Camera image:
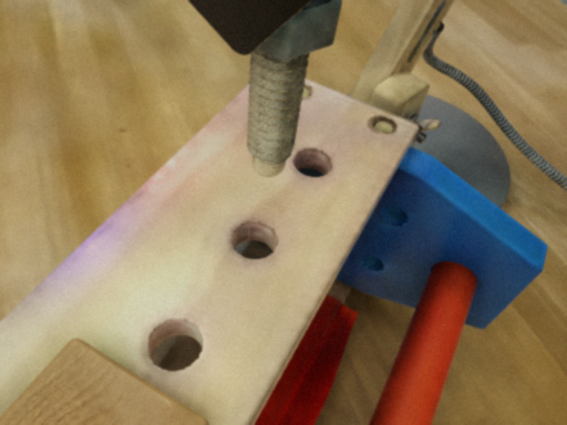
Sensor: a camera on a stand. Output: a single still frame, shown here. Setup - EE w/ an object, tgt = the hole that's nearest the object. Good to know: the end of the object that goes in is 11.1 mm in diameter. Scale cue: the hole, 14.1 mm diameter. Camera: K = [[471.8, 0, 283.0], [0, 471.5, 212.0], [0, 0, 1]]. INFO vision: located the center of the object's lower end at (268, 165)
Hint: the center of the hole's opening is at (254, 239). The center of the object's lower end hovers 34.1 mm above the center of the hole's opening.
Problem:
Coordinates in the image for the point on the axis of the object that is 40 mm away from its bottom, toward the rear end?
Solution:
(282, 31)
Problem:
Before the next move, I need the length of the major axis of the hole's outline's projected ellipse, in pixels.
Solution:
45 px
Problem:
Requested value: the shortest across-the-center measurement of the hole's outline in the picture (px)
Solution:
37 px
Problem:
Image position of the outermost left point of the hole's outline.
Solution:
(231, 237)
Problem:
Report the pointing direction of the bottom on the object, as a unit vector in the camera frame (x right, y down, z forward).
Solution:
[-0.09, 0.53, 0.84]
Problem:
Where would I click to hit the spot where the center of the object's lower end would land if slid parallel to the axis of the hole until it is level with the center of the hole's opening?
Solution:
(261, 241)
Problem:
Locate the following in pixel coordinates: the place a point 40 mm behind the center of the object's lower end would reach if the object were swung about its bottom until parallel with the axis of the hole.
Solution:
(282, 18)
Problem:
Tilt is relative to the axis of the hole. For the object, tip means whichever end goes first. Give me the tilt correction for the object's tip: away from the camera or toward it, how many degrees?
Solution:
Toward the camera, 6°
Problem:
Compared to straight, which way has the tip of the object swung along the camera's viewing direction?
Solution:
Away from the camera
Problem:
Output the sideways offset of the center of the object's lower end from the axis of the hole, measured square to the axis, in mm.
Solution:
2.1 mm
